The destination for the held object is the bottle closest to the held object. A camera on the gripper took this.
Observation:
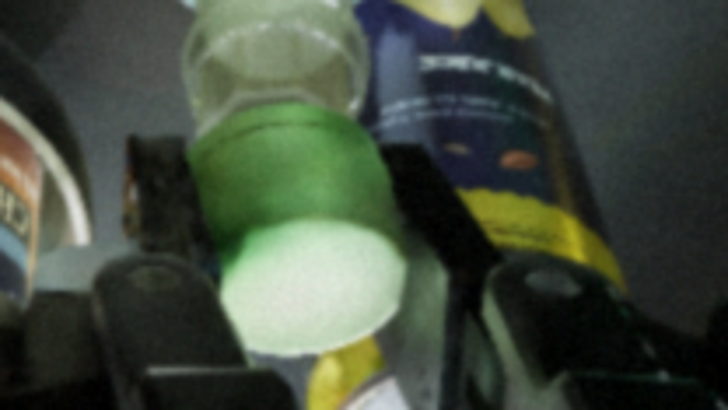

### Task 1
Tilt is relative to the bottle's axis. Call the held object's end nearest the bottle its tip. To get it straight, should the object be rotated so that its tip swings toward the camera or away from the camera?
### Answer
Away from the camera
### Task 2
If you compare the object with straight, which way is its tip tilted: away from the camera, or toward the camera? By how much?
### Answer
Toward the camera, 6 degrees
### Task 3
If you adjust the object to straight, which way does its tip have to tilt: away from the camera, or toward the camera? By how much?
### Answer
Away from the camera, 6 degrees
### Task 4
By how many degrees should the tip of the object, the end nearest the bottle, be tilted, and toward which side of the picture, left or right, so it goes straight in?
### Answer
8° to the right
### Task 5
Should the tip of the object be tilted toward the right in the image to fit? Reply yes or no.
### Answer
yes
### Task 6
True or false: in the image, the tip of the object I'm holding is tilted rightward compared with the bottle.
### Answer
False
